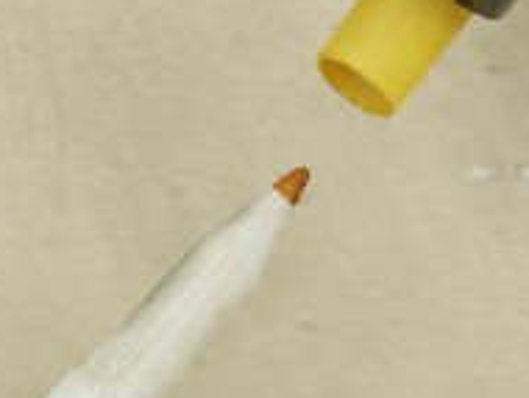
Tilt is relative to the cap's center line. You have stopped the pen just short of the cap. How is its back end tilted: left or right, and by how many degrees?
Left, 3°
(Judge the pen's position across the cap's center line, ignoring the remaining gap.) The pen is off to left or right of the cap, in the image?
Right
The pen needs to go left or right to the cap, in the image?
Left
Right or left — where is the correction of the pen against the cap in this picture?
Left
